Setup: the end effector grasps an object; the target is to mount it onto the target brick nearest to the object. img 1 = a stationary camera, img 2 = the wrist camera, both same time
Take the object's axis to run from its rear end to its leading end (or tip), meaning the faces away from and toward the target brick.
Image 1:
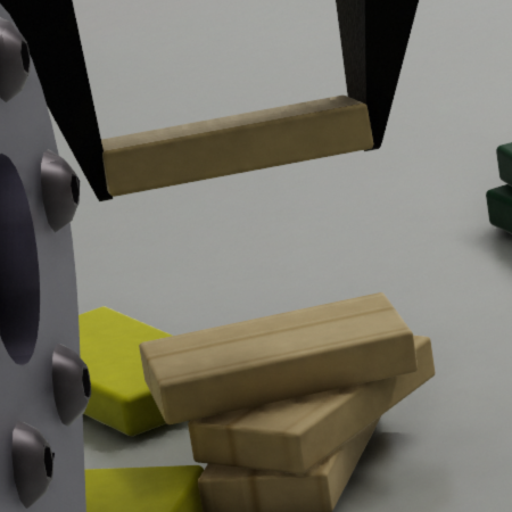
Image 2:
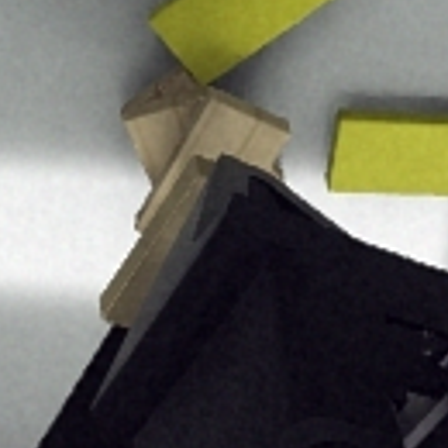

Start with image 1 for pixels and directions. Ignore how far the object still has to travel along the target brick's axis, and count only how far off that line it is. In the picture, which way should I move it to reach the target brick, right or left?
right

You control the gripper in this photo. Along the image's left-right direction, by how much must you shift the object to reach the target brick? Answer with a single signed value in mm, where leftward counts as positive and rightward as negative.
-2 mm

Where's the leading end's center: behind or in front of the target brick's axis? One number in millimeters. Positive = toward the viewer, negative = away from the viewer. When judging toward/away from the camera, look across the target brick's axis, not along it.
6

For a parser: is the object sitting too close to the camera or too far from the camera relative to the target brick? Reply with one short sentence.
It is too close to the camera.

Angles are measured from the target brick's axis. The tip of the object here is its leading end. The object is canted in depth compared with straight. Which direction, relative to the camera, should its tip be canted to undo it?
Away from the camera

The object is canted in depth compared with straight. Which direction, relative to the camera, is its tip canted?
Toward the camera
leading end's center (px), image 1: (235, 167)
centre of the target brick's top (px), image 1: (274, 336)
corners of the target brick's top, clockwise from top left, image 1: (136, 341), (384, 289), (414, 331), (158, 385)
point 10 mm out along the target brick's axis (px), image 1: (264, 276)
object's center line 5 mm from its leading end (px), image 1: (229, 134)
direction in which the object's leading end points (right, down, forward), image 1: [0.16, 0.98, 0.13]
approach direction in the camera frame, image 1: [0.13, 0.94, 0.33]
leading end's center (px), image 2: (189, 243)
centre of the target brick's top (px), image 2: (210, 185)
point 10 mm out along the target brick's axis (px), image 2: (210, 209)
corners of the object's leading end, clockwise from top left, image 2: (192, 151), (285, 183), (185, 321), (97, 297)
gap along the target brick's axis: 30 mm
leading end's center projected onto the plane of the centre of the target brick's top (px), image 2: (191, 166)
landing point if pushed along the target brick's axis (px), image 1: (264, 352)

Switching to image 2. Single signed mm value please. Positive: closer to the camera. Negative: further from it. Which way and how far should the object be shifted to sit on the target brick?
-5

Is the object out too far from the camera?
No
